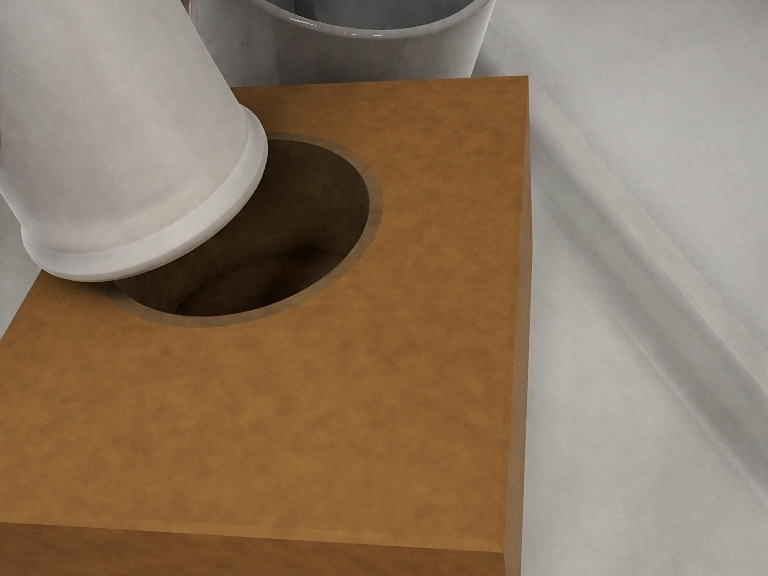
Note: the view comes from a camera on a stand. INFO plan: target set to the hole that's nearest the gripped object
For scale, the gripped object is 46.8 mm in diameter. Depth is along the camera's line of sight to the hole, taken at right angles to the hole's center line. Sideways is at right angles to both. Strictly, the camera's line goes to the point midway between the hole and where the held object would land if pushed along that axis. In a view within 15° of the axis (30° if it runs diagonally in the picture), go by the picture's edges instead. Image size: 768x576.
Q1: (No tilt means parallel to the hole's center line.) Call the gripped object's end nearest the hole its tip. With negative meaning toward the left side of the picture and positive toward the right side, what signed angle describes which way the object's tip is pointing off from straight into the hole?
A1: +8°

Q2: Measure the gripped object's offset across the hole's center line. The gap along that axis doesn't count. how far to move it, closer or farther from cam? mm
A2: closer, 6.4 mm

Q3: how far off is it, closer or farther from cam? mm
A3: farther, 6.4 mm

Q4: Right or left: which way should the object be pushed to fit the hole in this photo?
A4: It should be pushed to the right.

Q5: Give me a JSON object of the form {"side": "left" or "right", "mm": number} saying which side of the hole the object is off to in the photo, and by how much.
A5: {"side": "left", "mm": 13.1}

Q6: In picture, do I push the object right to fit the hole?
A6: Yes
